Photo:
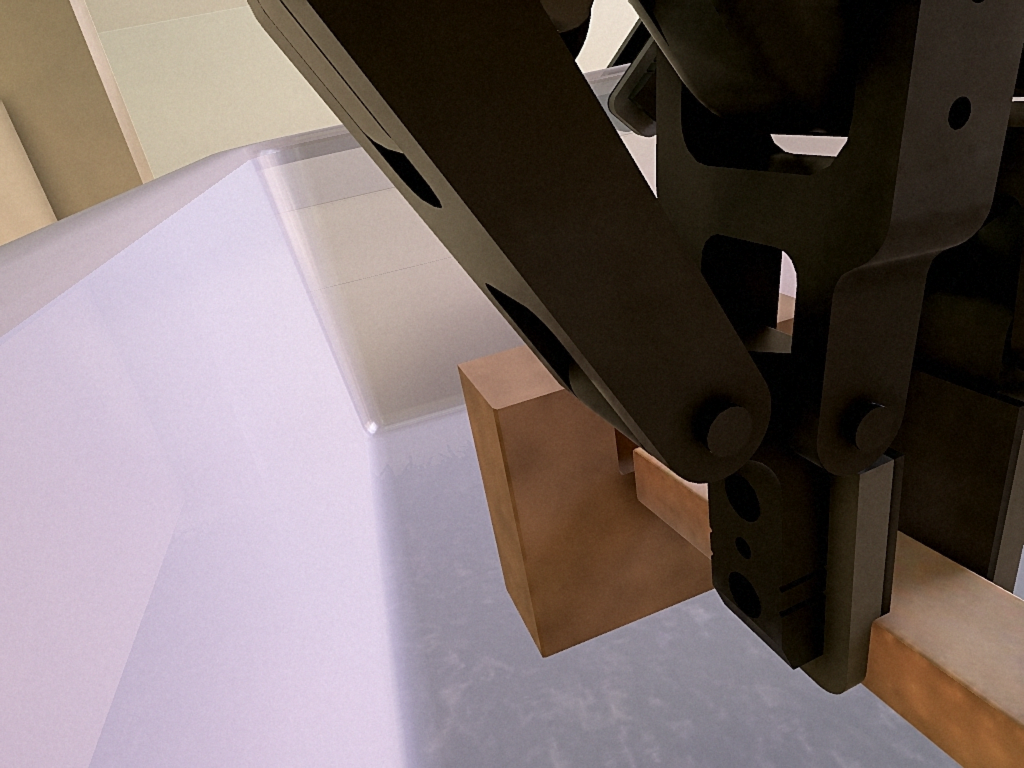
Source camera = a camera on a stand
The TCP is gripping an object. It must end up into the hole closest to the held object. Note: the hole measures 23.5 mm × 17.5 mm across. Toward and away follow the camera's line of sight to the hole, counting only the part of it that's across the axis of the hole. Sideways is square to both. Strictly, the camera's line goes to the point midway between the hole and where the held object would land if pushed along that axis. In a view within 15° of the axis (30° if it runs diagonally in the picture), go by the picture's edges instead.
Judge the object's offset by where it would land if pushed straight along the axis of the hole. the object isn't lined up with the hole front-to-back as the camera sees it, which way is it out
back, away from the camera
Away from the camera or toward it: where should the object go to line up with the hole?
Toward it
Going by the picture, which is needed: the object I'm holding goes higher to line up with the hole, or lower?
higher
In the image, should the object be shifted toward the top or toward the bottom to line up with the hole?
Toward the top
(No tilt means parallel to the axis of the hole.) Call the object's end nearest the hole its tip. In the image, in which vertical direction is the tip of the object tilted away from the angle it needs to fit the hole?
Down
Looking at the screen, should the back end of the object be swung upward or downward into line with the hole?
downward
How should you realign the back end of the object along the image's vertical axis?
Tilt it down
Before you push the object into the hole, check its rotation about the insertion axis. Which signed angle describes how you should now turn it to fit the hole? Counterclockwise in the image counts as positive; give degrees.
+2°
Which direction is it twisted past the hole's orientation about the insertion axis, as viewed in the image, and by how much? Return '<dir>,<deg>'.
clockwise,2
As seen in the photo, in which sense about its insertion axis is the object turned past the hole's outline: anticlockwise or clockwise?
clockwise
